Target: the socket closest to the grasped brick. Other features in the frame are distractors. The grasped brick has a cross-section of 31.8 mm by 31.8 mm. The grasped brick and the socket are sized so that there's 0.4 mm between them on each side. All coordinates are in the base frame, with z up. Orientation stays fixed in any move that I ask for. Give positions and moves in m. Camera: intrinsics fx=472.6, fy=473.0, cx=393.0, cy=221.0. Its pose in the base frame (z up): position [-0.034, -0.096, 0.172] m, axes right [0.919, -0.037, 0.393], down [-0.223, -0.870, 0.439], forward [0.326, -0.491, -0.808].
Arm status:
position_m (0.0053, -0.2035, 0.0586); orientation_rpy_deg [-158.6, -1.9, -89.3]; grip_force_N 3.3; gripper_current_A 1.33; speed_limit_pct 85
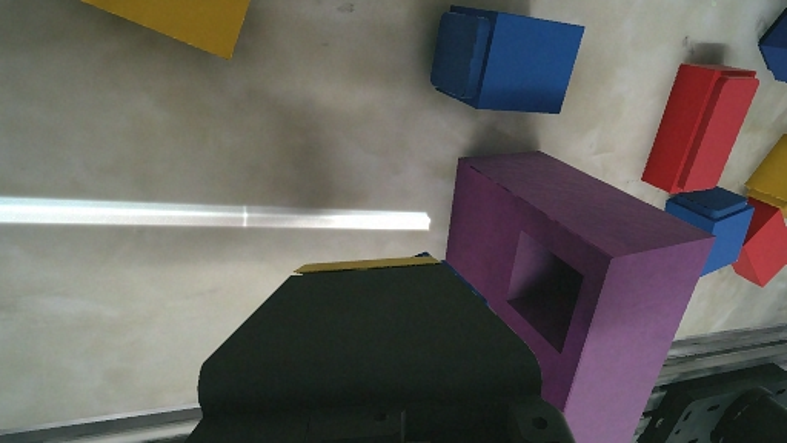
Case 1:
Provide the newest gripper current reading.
1.33 A
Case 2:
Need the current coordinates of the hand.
(0.0053, -0.2035, 0.0586)
